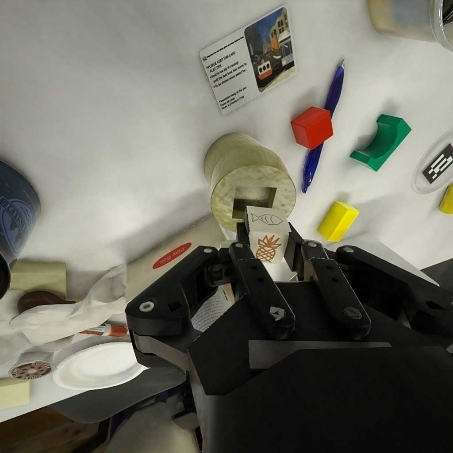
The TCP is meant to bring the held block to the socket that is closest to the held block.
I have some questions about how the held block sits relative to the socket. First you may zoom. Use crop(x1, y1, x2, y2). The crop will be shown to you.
crop(180, 150, 290, 260)
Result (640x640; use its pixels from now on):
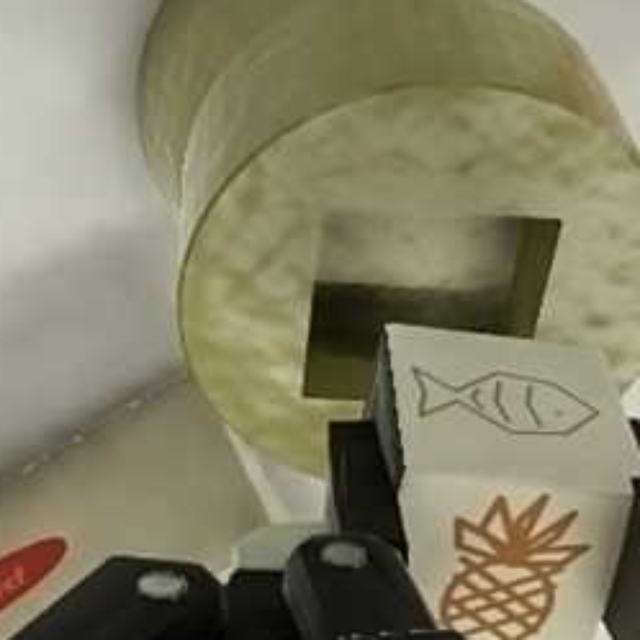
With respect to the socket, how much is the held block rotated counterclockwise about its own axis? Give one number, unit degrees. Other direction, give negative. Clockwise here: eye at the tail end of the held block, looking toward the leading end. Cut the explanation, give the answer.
-4
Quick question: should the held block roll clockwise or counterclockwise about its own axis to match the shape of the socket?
counterclockwise
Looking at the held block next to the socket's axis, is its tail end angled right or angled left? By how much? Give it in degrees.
0 degrees
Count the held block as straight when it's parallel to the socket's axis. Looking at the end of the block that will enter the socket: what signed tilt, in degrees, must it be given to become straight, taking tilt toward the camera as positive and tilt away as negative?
3°
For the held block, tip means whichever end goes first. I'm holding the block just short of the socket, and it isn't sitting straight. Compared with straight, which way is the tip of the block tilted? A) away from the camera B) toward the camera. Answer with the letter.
A
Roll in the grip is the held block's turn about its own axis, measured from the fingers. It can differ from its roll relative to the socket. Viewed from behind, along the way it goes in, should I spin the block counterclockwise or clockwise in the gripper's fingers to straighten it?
counterclockwise
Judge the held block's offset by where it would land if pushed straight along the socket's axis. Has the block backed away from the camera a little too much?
Yes
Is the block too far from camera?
Yes
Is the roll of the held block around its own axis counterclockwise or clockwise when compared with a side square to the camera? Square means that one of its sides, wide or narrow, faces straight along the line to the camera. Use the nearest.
clockwise
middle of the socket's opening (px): [425, 313]
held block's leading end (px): [467, 421]
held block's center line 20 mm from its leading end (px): [487, 516]
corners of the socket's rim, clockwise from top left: [321, 207], [564, 218], [516, 406], [300, 399]
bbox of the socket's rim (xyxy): [300, 207, 564, 406]
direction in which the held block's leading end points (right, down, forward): [-0.01, -0.62, 0.78]
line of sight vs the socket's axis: 36 degrees
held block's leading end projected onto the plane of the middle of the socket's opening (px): [446, 326]
